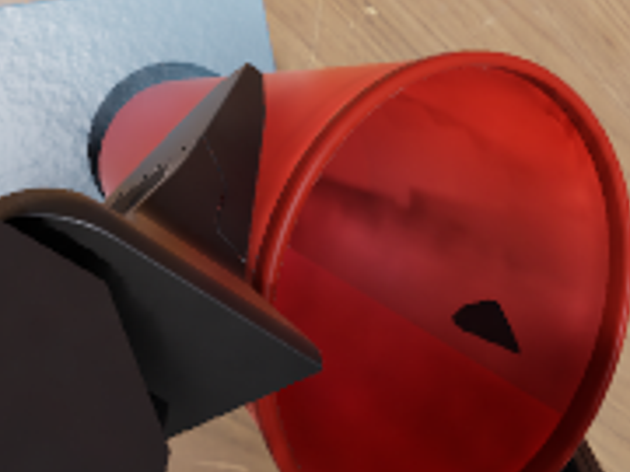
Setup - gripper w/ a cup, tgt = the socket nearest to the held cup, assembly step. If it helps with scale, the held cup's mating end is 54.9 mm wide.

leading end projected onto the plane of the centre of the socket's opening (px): [171, 155]
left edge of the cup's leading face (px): [98, 162]
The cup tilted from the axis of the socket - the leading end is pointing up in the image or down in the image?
up
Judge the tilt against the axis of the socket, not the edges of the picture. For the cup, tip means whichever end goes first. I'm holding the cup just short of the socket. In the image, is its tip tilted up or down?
Up
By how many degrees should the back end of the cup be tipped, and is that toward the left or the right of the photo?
6°, toward the left.
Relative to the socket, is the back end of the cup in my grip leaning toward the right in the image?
Yes
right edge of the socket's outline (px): [254, 142]
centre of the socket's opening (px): [175, 145]
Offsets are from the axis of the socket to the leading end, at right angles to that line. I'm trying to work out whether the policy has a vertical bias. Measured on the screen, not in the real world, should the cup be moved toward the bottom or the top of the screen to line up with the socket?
Top
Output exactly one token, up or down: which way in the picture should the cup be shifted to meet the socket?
up
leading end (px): [178, 158]
